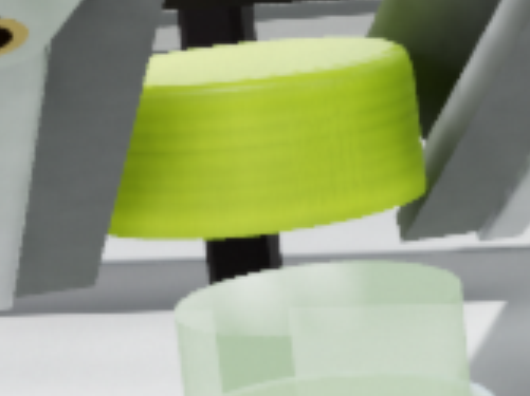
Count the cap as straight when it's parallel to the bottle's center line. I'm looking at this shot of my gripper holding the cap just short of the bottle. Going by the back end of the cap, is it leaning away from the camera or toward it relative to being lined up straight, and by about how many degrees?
Away from the camera, 2°
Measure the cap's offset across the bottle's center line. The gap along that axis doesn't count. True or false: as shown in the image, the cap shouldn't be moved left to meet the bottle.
True
